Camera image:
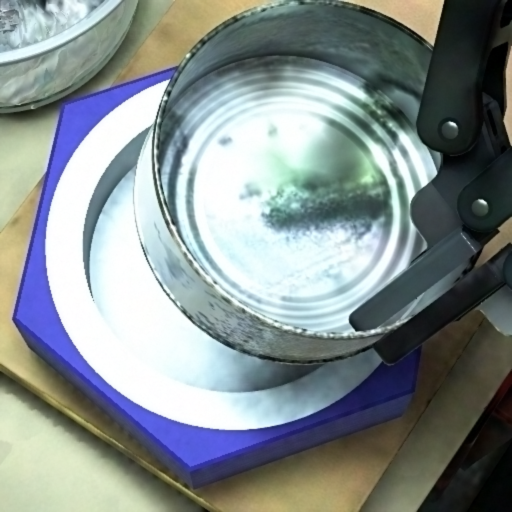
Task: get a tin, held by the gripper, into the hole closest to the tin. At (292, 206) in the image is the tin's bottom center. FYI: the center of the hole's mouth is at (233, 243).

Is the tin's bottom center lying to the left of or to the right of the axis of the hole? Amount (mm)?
right, 15.6 mm

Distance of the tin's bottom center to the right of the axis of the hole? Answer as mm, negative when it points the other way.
15.6

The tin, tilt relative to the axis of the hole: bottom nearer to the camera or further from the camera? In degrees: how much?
further, 1°

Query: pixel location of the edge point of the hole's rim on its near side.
(227, 393)

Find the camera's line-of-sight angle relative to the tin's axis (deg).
22°

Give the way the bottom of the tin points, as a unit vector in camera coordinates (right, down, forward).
[-0.22, 0.26, 0.94]

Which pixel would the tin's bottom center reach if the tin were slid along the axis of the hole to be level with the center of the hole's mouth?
(288, 247)

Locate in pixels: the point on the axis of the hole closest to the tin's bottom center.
(233, 202)
